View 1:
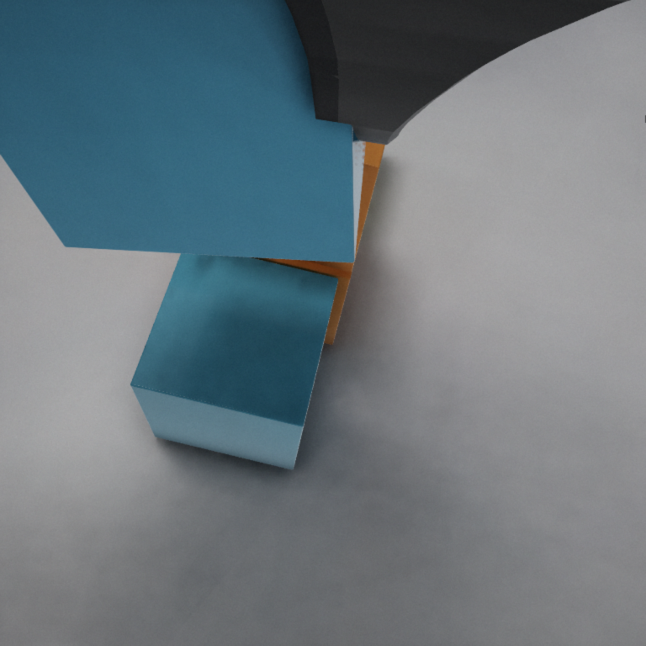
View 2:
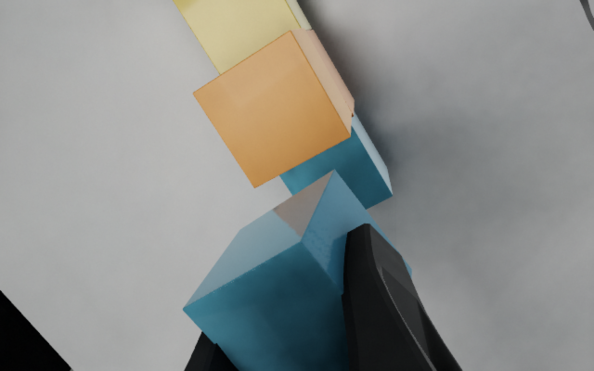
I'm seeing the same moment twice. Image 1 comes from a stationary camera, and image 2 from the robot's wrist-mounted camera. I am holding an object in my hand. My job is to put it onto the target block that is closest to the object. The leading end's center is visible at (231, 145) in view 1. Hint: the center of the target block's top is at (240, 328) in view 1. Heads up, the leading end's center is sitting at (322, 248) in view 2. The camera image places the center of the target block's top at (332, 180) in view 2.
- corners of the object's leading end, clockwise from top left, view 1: (134, 52), (373, 58), (354, 264), (64, 248)
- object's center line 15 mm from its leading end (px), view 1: (210, 61)
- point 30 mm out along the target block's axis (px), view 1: (237, 260)
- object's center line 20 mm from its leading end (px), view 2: (308, 287)
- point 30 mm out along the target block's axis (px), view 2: (328, 207)
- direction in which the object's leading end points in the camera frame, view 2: [0.25, -0.42, 0.87]
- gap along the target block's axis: 62.3 mm
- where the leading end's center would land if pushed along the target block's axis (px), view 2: (332, 181)
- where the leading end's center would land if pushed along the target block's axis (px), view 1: (239, 329)
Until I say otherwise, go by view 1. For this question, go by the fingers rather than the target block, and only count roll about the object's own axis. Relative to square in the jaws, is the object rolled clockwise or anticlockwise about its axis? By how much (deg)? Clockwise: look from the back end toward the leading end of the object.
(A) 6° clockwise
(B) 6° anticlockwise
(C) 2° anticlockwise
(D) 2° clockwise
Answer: B
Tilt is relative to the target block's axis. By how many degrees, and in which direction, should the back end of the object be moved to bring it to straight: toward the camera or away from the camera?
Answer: 3°, toward the camera
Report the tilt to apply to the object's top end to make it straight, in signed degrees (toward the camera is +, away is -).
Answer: +3°
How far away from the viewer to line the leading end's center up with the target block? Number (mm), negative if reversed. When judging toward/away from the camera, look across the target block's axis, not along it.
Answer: 0.3
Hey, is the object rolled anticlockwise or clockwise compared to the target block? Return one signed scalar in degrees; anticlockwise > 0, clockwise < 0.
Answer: 6
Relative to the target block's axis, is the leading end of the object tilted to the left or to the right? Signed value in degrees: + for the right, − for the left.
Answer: 8
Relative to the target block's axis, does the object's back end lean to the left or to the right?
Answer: left
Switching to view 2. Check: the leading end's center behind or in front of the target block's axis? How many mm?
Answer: 0.4 mm behind
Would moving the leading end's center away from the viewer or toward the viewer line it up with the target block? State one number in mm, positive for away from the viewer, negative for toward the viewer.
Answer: -0.4
